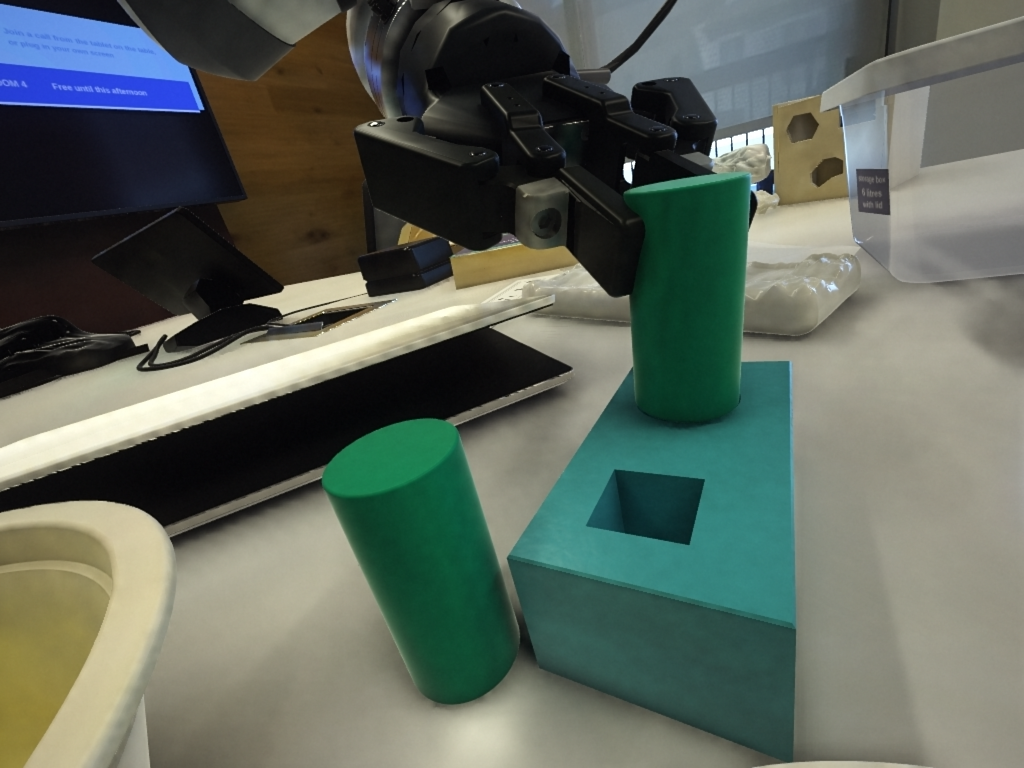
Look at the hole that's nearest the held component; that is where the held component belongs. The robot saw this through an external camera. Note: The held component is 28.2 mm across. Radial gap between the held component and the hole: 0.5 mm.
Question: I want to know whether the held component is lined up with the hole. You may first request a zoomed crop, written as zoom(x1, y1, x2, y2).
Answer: zoom(480, 110, 830, 460)
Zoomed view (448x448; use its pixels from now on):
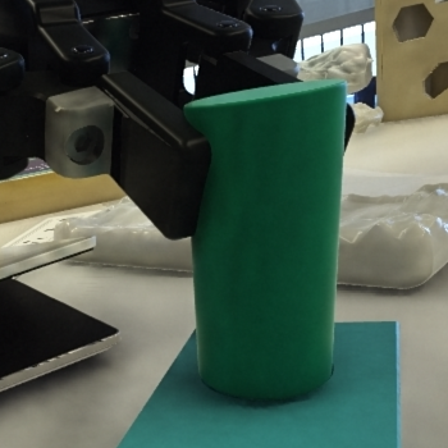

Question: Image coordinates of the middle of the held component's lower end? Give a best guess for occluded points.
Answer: (262, 368)

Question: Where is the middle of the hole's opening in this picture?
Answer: (264, 368)

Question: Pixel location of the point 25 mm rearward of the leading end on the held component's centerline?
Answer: (262, 263)

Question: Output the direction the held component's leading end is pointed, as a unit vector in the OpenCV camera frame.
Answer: [0.16, 0.89, 0.42]

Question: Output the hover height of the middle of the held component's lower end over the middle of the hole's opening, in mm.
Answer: 1.7

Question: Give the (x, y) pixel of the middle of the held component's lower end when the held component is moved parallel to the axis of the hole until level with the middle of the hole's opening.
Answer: (263, 375)

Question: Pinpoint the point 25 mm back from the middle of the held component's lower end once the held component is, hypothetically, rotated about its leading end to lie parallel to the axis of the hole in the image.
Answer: (253, 263)

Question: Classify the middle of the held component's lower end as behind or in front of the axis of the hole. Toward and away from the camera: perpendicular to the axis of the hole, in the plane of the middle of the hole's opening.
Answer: In front

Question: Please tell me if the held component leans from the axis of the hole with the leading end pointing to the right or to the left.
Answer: Left

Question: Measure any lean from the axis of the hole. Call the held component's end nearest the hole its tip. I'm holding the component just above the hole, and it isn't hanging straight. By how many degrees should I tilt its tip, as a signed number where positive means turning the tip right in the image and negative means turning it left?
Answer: 4°

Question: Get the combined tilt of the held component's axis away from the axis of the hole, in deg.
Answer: 4
